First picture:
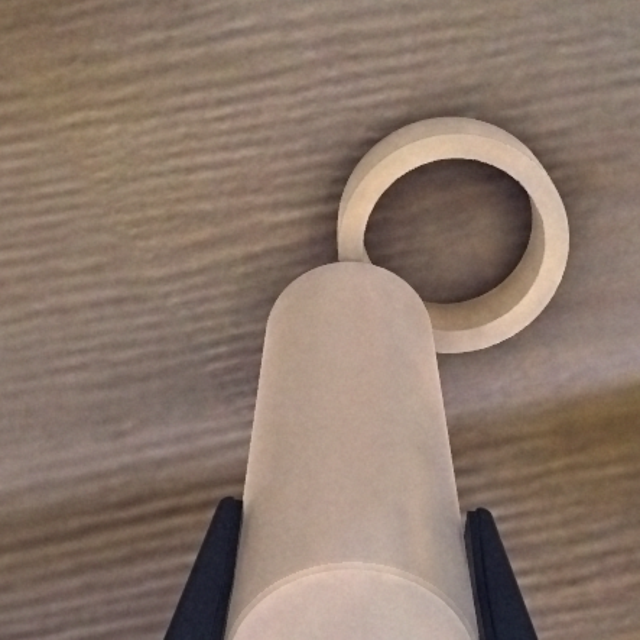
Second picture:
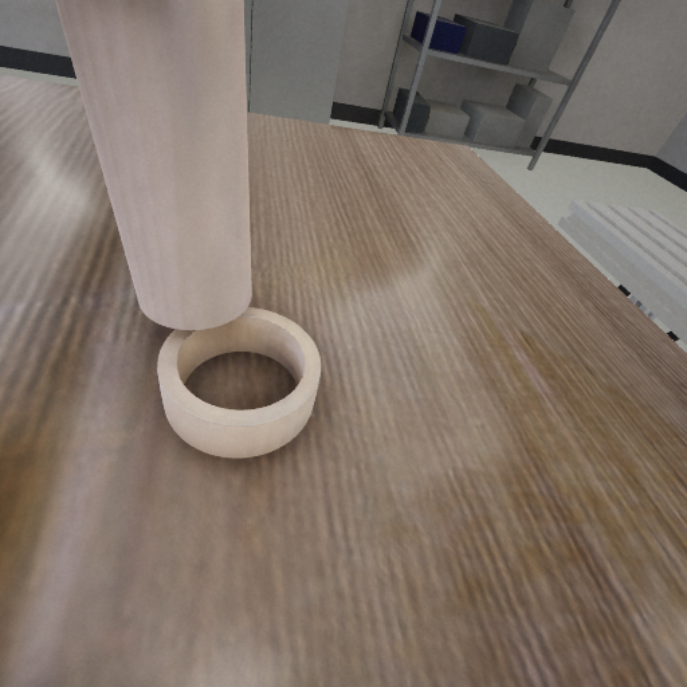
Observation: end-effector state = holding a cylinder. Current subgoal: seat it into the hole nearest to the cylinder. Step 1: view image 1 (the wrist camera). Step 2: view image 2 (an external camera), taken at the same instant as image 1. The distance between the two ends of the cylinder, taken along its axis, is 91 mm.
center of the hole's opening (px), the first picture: (453,247)
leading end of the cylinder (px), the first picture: (348,339)
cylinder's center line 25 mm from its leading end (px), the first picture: (349,403)
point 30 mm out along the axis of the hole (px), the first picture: (470,304)
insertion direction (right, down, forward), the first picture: [-0.01, -0.33, 0.94]
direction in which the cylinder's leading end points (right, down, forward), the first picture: [0.00, -0.39, 0.92]
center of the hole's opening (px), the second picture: (243,358)
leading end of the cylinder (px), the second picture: (197,294)
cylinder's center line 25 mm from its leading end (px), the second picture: (185,212)
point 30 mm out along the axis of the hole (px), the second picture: (246,262)
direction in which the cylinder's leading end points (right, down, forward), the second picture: [-0.14, 0.71, 0.69]
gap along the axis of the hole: 3 mm
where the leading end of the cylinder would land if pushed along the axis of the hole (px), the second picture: (197,303)
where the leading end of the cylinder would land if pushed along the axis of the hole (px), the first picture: (348,332)

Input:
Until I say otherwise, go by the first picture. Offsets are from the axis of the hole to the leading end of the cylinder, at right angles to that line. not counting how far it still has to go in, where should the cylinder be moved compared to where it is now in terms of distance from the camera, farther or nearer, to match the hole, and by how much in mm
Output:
nearer, 13 mm

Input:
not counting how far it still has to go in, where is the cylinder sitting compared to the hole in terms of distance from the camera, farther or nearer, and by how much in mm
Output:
farther, 13 mm

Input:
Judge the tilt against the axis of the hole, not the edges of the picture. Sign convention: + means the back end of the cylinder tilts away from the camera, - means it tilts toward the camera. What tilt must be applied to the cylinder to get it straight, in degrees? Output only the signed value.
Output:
-3

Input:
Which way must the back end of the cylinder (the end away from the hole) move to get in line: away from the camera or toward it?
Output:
Toward it

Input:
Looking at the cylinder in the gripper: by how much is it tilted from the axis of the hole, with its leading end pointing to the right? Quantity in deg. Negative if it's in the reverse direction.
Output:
1

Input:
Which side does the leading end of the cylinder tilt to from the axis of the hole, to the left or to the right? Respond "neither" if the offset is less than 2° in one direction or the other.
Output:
neither

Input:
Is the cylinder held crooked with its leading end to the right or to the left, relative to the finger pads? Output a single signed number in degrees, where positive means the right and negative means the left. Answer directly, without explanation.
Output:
0

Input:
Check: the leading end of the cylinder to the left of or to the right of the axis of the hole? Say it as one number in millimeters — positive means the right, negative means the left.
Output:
-21

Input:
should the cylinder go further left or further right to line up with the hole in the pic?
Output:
further right
